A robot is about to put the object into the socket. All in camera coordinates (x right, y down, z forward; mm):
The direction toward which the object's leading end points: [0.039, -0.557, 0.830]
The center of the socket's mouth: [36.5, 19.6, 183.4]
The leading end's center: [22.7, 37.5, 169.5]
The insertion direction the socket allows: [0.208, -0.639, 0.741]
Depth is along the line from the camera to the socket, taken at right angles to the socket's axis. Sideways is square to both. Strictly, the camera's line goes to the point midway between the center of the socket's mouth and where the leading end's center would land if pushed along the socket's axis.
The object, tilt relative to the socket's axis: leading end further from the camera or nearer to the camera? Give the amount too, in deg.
7° further
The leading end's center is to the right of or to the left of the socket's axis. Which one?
Left
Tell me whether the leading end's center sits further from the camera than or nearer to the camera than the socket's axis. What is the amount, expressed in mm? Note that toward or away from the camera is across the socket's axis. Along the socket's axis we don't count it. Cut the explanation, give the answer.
4.2 mm further
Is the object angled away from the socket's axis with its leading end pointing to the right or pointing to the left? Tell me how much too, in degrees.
10° left
